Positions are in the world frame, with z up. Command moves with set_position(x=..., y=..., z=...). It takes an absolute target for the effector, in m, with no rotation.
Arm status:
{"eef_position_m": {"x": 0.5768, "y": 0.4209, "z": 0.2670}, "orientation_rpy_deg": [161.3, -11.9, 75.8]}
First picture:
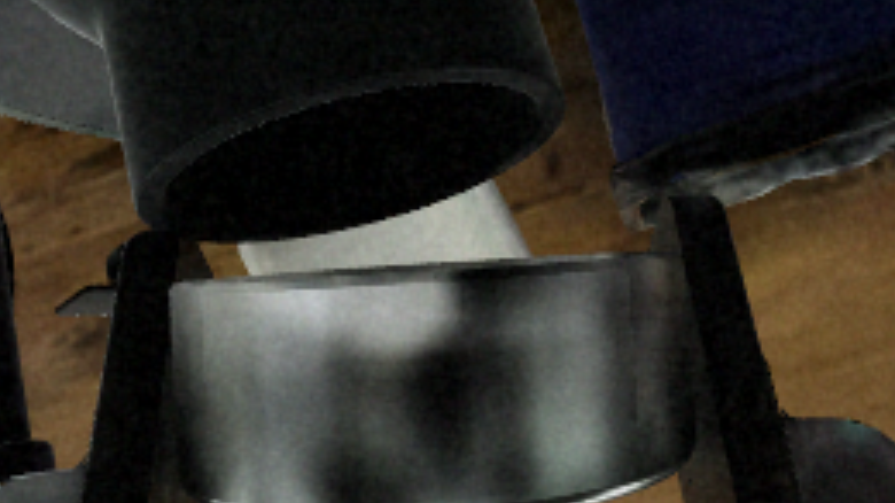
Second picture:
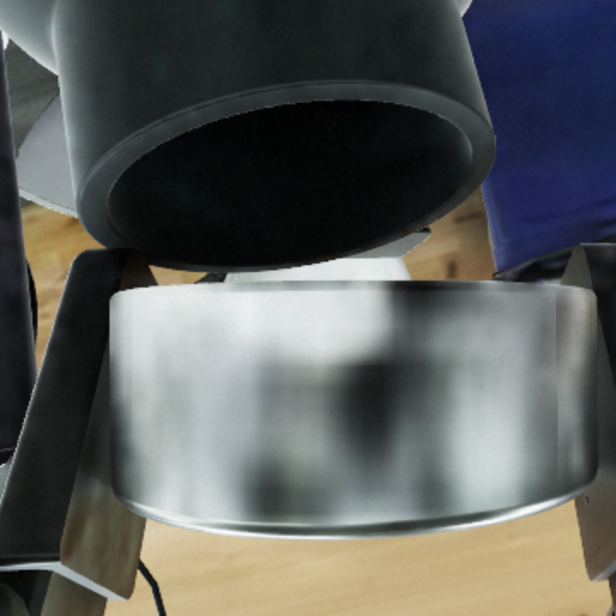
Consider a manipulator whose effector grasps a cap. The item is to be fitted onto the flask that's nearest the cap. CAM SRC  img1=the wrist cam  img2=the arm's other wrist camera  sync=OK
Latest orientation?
[161.3, -11.9, 75.8]
